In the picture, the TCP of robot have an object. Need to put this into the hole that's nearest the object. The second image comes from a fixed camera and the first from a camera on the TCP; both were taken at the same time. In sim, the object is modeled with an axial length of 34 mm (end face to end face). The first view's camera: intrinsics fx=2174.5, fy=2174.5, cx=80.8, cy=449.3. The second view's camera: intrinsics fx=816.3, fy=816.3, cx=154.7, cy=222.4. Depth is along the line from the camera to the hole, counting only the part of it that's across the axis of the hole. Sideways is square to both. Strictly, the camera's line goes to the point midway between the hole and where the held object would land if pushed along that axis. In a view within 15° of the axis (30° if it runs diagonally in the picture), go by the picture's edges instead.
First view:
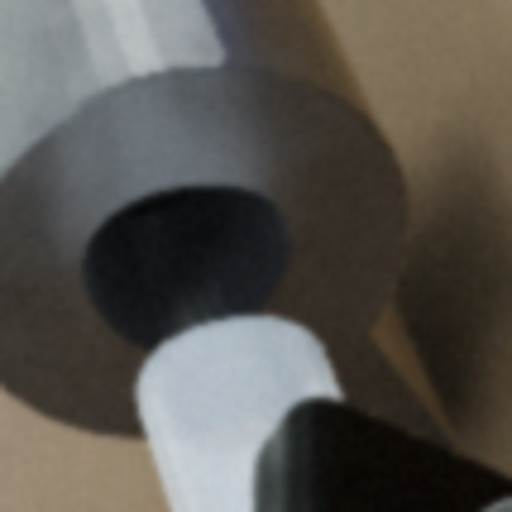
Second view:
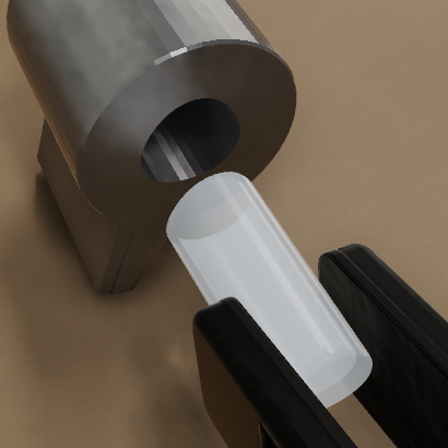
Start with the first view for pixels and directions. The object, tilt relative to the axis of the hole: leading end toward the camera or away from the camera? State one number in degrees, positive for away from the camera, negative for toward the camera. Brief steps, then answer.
Leading end at (231, 389)
10 mm back along its center line: (259, 469)
If it were straight, that would be at (260, 471)
The difference has a component of 1.9 px toward the camera
At about 8.97 px/mm, that's 1.9 / 8.97 = 0.2 mm
Its tail end leans asin(0.2 / 10) = 1° that way, so its leading end points away from the camera
So: 1

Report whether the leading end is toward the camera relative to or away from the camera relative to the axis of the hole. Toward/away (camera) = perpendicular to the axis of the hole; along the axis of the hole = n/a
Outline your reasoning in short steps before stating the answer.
The first view: leading end at (231, 389), hole at (187, 268)
The second view: leading end at (211, 209), hole at (191, 142)
Let g be the gap along the axis, d the offset away from the first view's camera, and s the offset to the right in the first view
s ≈ 0.1 mm
In the first view it looks 10.4 mm out along the axis: 0.64 g + 0.77 d = 10.4
In the second view it looks -2.9 mm across the axis (right is positive): -0.94 d + 0.35 s = -2.9
Solving: g = 12.5 mm, d = 3.1 mm
So: away
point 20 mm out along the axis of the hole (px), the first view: (241, 424)
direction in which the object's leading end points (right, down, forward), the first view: [-0.17, -0.65, 0.74]
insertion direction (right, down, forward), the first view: [-0.18, -0.67, 0.72]
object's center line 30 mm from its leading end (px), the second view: (310, 363)
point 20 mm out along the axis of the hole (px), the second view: (246, 230)
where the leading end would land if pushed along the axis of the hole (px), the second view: (179, 156)
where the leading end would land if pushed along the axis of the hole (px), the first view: (198, 294)
